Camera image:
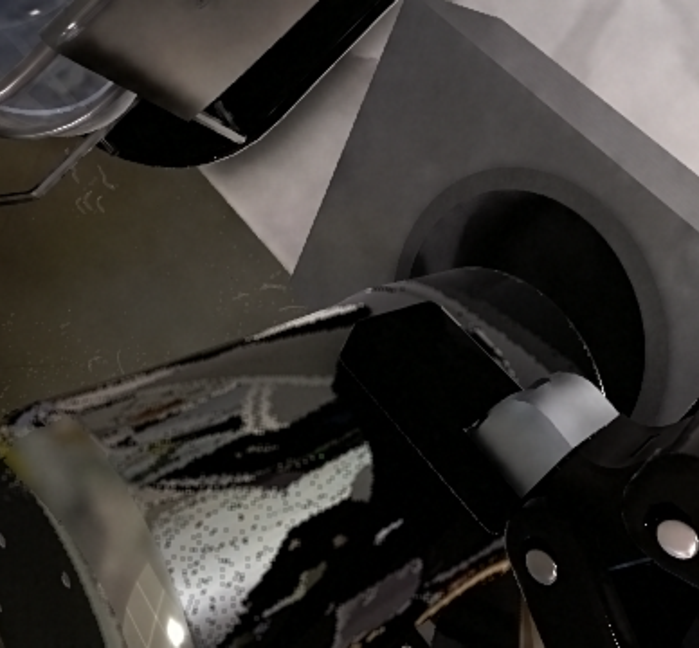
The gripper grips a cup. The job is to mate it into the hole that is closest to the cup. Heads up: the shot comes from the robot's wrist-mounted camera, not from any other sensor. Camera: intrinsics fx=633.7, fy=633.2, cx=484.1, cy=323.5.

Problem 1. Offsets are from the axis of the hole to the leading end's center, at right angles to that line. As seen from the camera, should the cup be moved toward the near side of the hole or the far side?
near

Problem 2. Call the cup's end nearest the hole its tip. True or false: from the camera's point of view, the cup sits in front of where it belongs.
False

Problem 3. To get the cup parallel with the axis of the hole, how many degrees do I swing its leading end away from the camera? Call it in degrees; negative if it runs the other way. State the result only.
0

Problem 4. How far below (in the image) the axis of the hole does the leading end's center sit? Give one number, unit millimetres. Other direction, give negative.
12.8

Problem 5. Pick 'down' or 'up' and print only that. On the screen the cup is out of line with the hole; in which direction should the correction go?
up

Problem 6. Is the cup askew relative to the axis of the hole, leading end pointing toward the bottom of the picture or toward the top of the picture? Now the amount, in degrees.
1° up
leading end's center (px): [484, 401]
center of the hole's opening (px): [509, 336]
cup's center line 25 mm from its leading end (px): [417, 435]
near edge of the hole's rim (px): [630, 282]
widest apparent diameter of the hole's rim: 290 px
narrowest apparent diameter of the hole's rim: 232 px
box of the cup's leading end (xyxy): [387, 266, 609, 530]
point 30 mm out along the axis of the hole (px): [427, 364]
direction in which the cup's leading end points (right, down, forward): [0.59, -0.20, 0.78]
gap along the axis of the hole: 5.8 mm
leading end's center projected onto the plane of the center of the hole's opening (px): [498, 395]
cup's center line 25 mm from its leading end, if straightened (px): [415, 433]
